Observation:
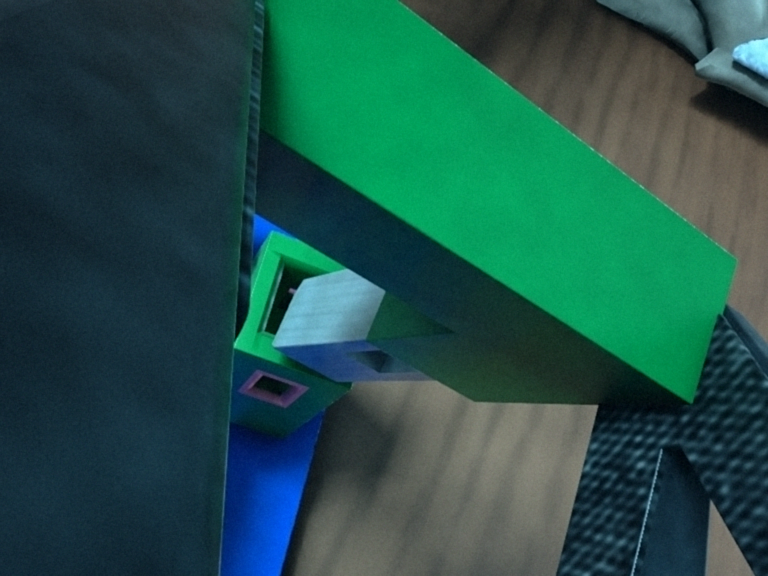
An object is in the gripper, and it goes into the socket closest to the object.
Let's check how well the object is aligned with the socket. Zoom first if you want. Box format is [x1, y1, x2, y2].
[160, 120, 540, 500]
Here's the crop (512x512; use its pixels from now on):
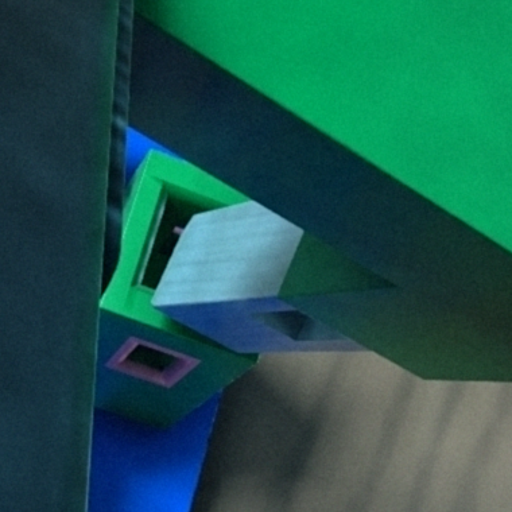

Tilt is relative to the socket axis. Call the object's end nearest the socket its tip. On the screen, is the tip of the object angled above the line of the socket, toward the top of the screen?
Yes

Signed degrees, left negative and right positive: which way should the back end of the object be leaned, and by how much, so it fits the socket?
-9°

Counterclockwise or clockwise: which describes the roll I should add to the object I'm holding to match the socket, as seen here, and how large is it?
Counterclockwise, 5°.

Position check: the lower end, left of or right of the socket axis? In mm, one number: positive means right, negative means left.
-2.0

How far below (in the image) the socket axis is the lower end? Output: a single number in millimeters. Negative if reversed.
6.6

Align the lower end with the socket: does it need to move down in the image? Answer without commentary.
No
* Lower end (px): x=198, y=286
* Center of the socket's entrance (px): x=203, y=253
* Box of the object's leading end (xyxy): [146, 229, 248, 342]
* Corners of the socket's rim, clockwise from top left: x=166, y=184, x=268, y=223, x=242, y=323, x=134, y=285
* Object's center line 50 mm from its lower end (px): x=403, y=260
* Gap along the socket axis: 4.7 mm
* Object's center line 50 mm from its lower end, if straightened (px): x=337, y=141
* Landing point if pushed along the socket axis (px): x=189, y=295
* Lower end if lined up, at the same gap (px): x=213, y=243
